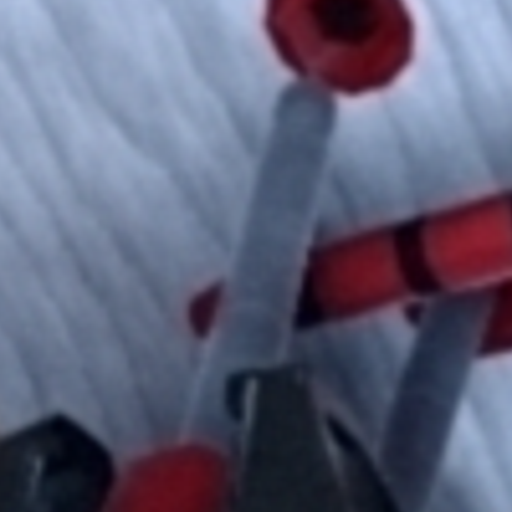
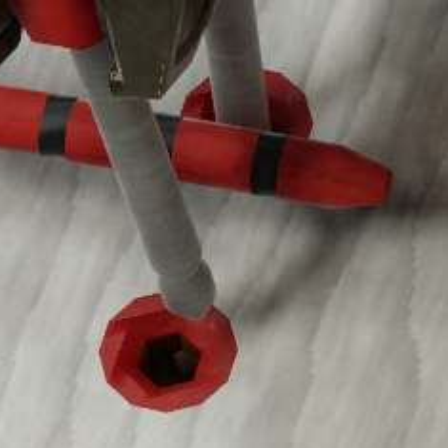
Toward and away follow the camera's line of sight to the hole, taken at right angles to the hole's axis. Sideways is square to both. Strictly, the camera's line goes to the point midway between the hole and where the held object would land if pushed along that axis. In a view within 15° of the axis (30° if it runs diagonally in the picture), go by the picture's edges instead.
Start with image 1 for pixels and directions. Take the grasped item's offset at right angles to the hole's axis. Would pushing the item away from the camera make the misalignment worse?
Yes
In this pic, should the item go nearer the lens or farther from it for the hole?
Nearer
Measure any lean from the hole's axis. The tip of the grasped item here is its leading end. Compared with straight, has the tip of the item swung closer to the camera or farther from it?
farther
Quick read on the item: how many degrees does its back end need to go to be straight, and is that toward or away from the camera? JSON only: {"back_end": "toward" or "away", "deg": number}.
{"back_end": "away", "deg": 5}
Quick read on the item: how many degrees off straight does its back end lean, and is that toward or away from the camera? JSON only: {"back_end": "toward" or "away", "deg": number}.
{"back_end": "toward", "deg": 5}
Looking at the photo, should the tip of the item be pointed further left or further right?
It should be pointed further right.
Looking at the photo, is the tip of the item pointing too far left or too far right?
It's pointing too far left.
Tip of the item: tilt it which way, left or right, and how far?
7° to the right
